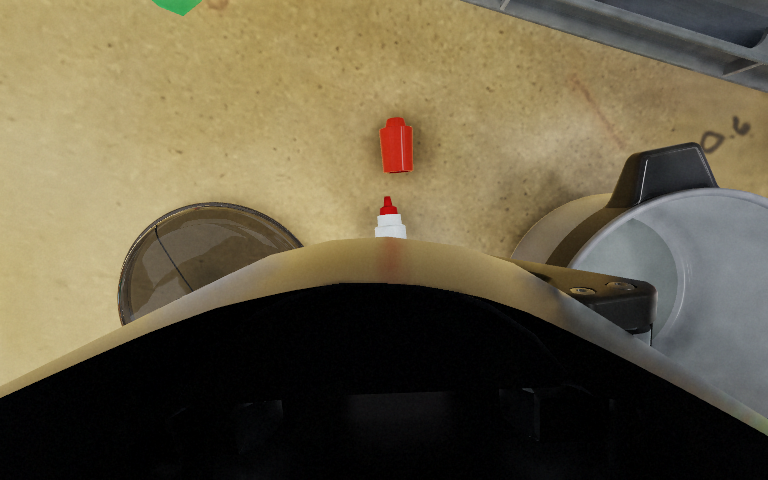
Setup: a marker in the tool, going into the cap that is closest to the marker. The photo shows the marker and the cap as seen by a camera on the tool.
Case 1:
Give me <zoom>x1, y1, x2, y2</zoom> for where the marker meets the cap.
<zoom>350, 160, 450, 260</zoom>
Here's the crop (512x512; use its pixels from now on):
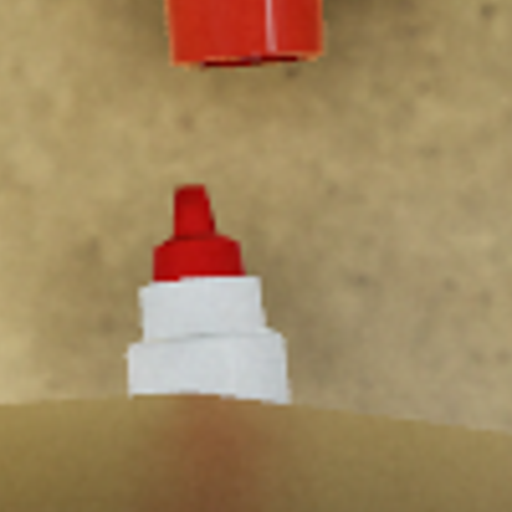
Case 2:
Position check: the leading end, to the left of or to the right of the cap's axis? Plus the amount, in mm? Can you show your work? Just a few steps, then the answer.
Leading end at [190, 187], cap at [247, 61]
Gap along the axis ≈ 12.8 mm
Pushed straight in, it lands at [182, 61]
Its miss has a component of 65.2 px to the left
Scale that way ≈ 9.51 px/mm
Offset = 65.2 / 9.51 = 6.9 mm
Answer: left, 6.9 mm
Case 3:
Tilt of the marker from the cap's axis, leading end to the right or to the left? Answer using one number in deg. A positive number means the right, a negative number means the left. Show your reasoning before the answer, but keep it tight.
Leading end at [190, 187]
10 mm back along its center line: [199, 283]
If it were straight, that would be at [196, 283]
The difference has a component of 2.8 px to the right
At about 9.56 px/mm, that's 2.8 / 9.56 = 0.3 mm
Its tail end leans asin(0.3 / 10) = 2° that way, so its leading end points to the left
Answer: -2
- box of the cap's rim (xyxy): [185, 55, 309, 67]
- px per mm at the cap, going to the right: 9.3
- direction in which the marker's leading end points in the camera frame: [-0.09, -1.00, 0.00]
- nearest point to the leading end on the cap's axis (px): [254, 182]
